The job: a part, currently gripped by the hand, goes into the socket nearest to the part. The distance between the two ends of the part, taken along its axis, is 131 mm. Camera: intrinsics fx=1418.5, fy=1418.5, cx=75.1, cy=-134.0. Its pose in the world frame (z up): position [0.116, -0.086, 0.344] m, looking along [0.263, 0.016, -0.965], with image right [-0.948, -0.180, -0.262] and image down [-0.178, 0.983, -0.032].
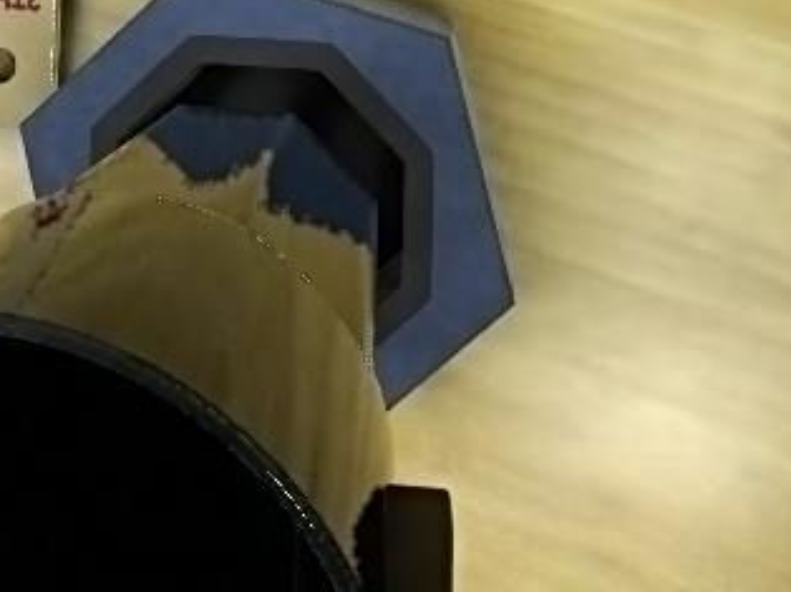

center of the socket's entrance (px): (255, 211)
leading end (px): (235, 243)
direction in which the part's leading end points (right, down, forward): [0.29, -0.08, 0.95]
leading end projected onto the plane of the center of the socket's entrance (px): (257, 210)
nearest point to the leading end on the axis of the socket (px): (232, 243)
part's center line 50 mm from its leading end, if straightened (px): (185, 317)
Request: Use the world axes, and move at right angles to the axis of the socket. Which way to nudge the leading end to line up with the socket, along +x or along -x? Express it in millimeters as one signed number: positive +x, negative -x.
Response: +0.5
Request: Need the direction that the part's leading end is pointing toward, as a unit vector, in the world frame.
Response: [-0.01, -0.12, -0.99]
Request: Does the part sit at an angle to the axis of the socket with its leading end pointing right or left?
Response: right
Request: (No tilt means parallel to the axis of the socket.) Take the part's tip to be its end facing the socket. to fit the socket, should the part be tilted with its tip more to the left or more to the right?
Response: left
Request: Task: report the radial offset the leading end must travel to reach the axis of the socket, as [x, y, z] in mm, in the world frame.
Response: [0.5, 0.2, 0.0]
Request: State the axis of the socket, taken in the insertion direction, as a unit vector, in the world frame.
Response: [0.00, 0.00, -1.00]
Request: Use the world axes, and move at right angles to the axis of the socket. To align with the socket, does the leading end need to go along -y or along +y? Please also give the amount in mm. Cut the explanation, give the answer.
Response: +y, 0.2 mm
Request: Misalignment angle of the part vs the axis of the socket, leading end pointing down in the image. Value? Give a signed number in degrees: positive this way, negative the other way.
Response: -7
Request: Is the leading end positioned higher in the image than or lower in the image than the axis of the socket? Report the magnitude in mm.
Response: higher, 0.1 mm
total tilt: 7 degrees
